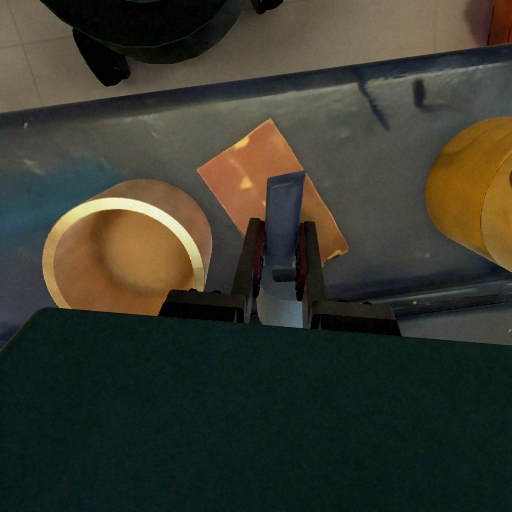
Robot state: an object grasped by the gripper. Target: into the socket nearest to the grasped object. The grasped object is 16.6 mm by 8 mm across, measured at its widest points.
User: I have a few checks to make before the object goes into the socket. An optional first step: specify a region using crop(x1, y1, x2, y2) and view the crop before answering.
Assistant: crop(220, 160, 390, 330)
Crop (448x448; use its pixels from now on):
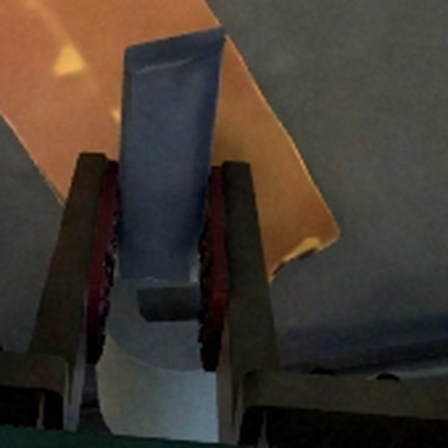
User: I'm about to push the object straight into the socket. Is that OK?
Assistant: Not yet. Swing the object's rear end 10.1° towards the camera, pivoting on its leading end. Roll it 8.3° counterclockwise, as seen from its rear end. Shift the object 5.6 mm right and 3.7 mm away from the camera. Then guide it straight in.
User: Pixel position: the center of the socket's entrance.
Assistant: (180, 303)
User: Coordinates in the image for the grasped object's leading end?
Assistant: (155, 273)
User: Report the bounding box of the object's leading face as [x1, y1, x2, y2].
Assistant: [112, 258, 196, 289]
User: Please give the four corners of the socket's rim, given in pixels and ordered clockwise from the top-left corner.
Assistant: (136, 288), (218, 284), (224, 318), (140, 322)
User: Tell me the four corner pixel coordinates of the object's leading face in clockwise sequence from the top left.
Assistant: (115, 258), (196, 264), (196, 289), (112, 283)
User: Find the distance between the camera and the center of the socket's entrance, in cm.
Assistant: 20.1 cm
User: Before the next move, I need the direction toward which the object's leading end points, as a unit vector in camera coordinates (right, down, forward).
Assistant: [-0.02, 0.78, 0.62]
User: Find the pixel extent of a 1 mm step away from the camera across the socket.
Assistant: 3.7
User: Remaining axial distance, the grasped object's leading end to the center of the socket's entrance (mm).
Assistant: 13.7 mm
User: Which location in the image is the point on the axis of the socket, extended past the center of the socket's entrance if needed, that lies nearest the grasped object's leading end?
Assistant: (184, 261)
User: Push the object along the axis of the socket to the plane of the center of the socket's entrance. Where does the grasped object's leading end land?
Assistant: (152, 315)
